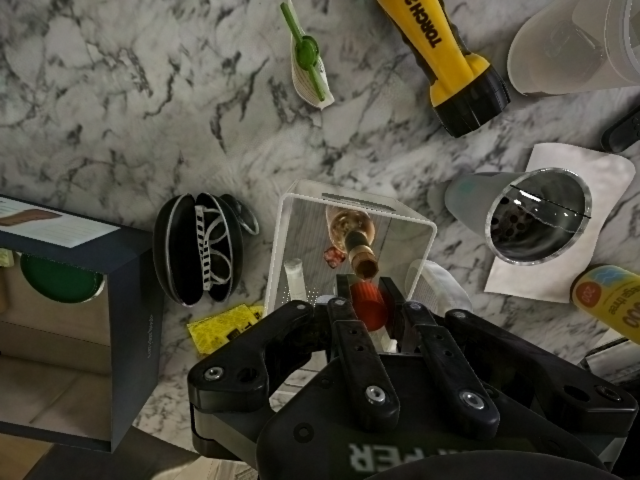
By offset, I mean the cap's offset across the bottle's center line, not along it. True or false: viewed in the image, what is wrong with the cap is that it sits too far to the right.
False
